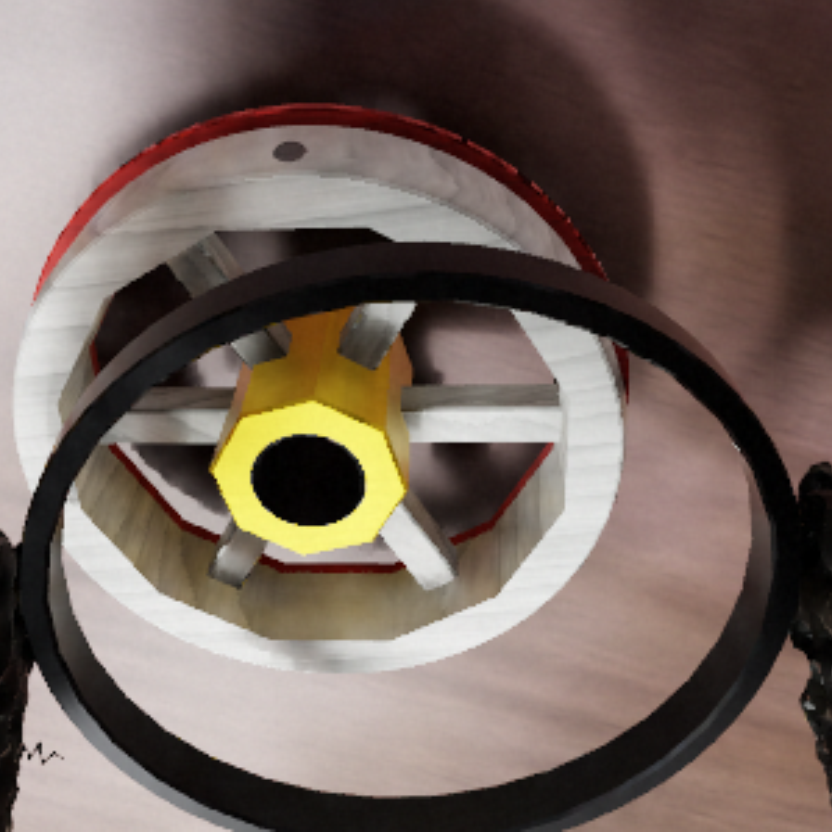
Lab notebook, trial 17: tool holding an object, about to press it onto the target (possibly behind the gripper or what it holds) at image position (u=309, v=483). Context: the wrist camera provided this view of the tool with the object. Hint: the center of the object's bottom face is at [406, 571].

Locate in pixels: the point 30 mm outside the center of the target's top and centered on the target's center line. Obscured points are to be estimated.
[266, 733]
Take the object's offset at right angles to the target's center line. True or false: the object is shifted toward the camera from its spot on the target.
False
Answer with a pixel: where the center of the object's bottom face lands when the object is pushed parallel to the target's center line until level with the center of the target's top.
[407, 526]
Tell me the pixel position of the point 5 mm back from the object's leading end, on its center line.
[409, 610]
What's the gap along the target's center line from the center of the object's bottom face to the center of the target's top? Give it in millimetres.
6.6 mm
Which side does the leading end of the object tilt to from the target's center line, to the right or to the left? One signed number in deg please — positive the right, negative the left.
-5
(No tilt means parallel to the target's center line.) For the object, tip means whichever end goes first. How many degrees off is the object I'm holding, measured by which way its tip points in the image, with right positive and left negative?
-5°
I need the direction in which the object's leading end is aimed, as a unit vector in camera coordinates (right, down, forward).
[-0.01, -0.46, 0.89]
